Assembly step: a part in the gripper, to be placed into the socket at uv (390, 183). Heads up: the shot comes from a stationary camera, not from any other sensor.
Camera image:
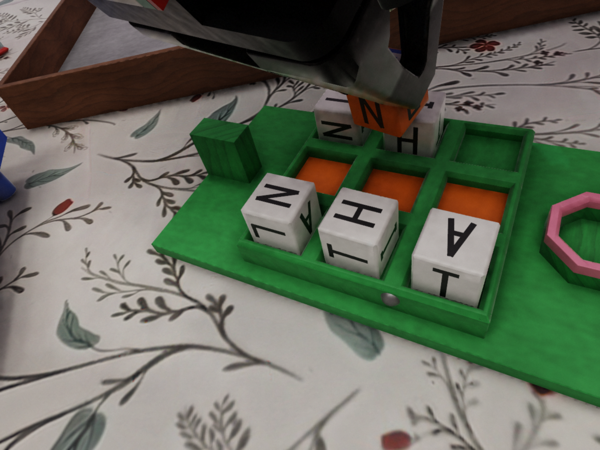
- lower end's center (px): (390, 112)
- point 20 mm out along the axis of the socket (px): (388, 141)
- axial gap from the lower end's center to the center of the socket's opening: 21.5 mm
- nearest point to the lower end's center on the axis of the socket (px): (388, 138)
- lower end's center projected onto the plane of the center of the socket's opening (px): (391, 157)
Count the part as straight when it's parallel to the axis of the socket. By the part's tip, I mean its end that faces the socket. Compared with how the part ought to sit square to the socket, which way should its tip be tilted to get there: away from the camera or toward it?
Toward it
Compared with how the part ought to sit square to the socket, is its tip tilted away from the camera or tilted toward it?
Away from the camera
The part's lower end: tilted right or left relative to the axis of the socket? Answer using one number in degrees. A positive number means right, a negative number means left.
6.5
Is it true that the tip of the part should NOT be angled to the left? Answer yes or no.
no
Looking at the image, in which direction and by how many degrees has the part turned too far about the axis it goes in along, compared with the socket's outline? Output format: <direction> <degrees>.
clockwise 13.3
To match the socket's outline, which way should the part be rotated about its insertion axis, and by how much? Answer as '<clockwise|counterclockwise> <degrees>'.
counterclockwise 13.3
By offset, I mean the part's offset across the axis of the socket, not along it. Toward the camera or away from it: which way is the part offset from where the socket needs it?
Away
